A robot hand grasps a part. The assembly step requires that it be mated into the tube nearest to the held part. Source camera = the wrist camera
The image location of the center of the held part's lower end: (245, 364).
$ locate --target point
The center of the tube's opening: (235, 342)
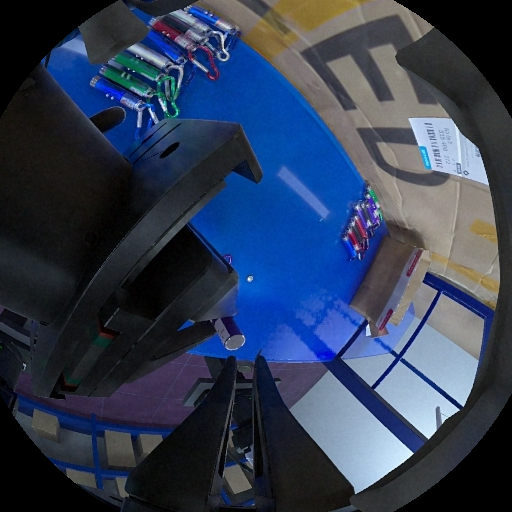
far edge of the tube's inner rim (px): (238, 347)
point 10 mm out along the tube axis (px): (242, 355)

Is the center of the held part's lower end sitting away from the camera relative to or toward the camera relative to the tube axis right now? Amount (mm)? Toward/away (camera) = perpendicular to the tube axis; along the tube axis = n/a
away, 3.7 mm

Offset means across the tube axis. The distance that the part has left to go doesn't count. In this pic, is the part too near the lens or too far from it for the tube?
Too far

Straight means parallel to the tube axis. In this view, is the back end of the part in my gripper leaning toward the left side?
Yes

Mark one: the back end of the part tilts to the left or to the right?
left
